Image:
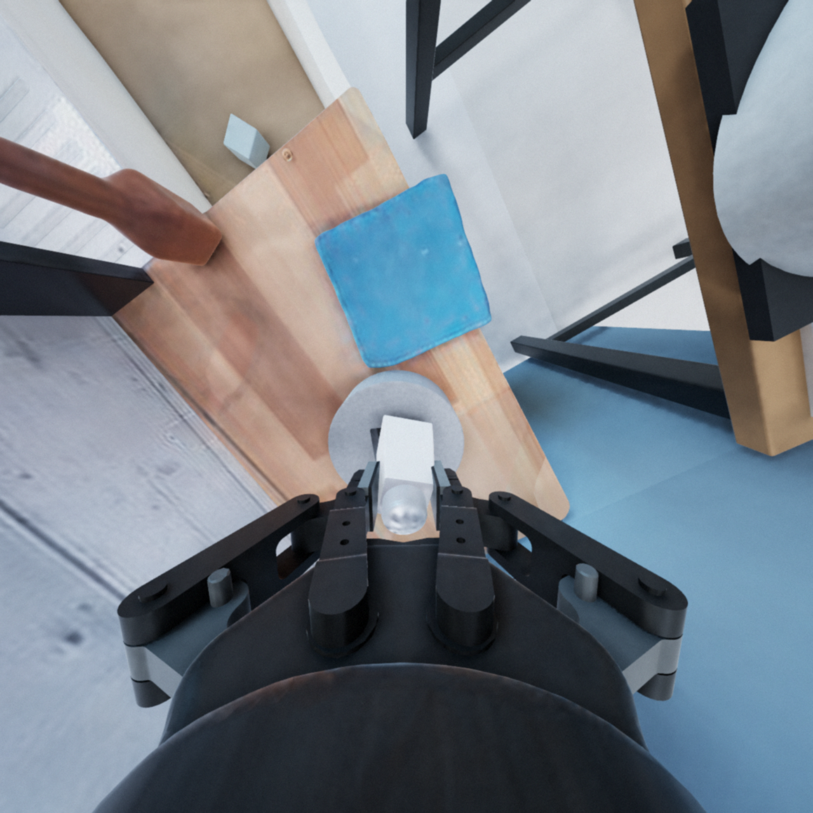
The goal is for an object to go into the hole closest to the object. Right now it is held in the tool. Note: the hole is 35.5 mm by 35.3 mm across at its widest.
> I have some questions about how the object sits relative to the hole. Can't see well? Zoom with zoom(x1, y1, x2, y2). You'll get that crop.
zoom(330, 370, 530, 570)
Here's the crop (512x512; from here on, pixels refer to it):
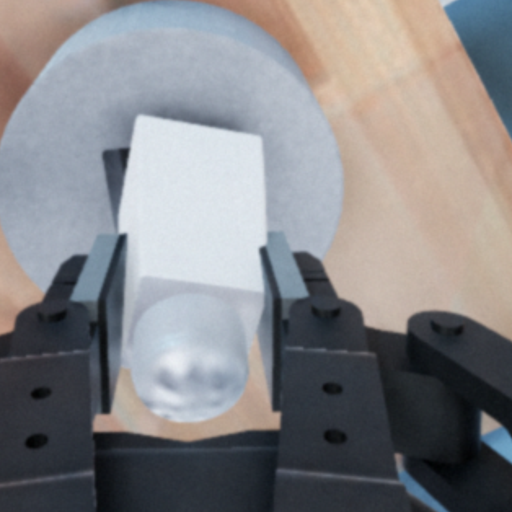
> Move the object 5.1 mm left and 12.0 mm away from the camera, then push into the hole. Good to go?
Not yet. Swing the object's back end 7° towards the camera, pivoting on its leading end. Roll it 18° counterclockwise, as seen from its back end. Then make that move, and push it straight in.
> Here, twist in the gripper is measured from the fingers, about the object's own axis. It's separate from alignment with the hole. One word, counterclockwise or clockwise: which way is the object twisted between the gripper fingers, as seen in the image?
clockwise
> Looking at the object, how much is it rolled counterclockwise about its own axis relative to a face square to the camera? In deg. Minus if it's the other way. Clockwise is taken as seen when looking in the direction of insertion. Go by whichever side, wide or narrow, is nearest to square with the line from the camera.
-11
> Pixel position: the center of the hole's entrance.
(169, 198)
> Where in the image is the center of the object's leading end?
(188, 177)
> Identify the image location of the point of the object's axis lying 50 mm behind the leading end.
(187, 306)
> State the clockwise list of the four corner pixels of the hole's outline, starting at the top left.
(101, 150), (222, 137), (234, 244), (119, 256)
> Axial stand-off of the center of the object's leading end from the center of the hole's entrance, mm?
10.0 mm
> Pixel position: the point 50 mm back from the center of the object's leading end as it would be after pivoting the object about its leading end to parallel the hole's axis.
(186, 284)
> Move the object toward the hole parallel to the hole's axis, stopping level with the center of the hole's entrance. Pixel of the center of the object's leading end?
(188, 162)
